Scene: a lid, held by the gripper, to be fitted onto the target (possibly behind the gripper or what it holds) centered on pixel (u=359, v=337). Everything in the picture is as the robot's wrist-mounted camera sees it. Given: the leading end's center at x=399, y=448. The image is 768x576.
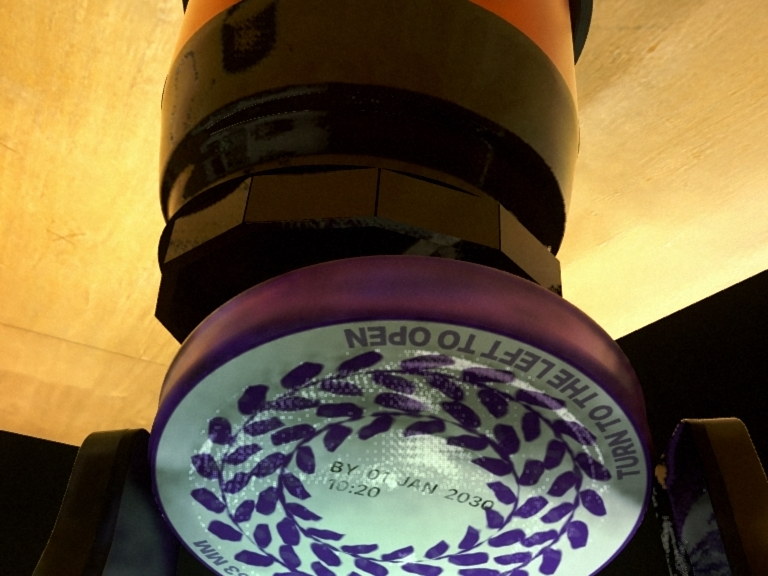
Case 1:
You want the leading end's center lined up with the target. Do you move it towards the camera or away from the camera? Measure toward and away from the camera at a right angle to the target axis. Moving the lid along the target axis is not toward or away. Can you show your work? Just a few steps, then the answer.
Leading end at x=399, y=448, target at x=359, y=337
Gap along the axis ≈ 15.9 mm
Pushed straight on, it lands at x=404, y=346
Its miss has a component of 5.7 px away from the camera
Scale that way ≈ 2.96 px/mm
Offset = 5.7 / 2.96 = 1.9 mm
=> Towards

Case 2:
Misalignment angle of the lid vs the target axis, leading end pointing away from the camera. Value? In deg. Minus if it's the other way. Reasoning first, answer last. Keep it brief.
If it were straight, the lid would be seen about 72° from end-on
It's seen about 50° from end-on
Its rear end leans 72 - 50 = 22° towards the camera, so its leading end points away from the camera
=> +22

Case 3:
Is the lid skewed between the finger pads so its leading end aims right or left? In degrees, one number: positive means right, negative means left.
0

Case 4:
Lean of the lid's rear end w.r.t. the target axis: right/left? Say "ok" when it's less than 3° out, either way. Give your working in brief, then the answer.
Leading end at x=399, y=448
10 mm back along its center line: x=398, y=509
If it were straight, that would be at x=395, y=521
The difference has a component of 1.1 px right
At about 7.63 px/mm, that's 1.1 / 7.63 = 0.1 mm
Its rear end leans asin(0.1 / 10) = 1° that way, so its leading end points left
=> ok

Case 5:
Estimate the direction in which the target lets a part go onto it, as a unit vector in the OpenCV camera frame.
[0.06, -0.86, 0.51]

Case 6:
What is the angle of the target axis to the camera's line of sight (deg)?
63°

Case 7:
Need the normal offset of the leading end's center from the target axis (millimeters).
7.2 mm
